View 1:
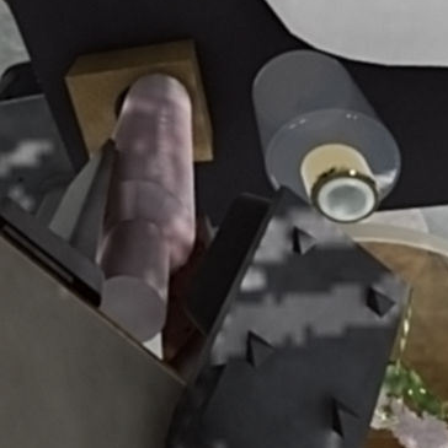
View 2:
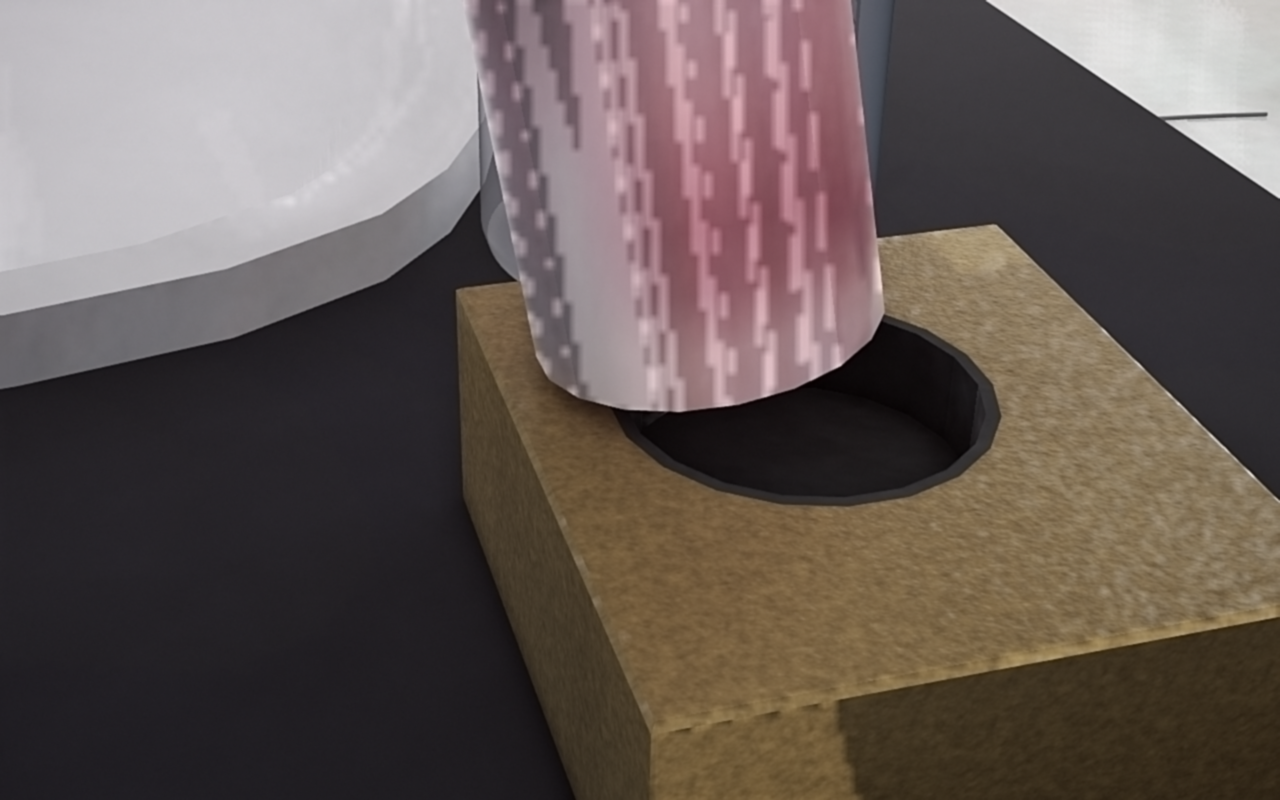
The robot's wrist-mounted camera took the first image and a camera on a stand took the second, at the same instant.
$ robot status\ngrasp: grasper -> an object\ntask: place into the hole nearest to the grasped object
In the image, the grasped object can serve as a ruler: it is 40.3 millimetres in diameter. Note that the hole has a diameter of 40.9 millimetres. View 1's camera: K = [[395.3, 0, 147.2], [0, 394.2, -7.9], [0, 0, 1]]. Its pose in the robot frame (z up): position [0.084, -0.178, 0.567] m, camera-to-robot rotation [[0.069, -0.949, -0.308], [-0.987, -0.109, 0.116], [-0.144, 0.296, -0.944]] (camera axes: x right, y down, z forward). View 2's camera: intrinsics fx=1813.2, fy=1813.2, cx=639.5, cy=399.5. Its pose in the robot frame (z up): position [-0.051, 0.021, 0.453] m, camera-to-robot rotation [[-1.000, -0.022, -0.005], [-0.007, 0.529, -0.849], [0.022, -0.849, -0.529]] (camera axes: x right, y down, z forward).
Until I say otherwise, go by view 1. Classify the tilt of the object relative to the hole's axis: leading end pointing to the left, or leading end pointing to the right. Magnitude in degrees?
1.2 deg left
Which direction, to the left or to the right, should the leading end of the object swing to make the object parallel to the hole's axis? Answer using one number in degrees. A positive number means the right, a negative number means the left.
1.2
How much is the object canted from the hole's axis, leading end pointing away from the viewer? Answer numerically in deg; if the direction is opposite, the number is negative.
10.5
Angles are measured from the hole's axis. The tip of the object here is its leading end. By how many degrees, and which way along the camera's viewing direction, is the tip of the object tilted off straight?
10.5° away from the camera
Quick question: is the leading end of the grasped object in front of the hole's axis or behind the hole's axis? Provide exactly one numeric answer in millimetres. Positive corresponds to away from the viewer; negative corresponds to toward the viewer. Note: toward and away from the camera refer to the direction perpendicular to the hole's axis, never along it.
-11.7
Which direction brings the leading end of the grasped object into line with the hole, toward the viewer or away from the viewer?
away
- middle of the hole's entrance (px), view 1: (147, 112)
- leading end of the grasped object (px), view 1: (157, 104)
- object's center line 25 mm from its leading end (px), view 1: (155, 122)
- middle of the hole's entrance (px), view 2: (803, 393)
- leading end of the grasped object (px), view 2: (708, 321)
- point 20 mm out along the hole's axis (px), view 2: (816, 237)
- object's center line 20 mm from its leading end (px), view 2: (683, 162)
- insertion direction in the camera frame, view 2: [-0.02, 0.85, 0.53]
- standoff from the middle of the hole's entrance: 5.4 mm
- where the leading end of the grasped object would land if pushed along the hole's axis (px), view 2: (706, 361)
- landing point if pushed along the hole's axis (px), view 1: (158, 99)
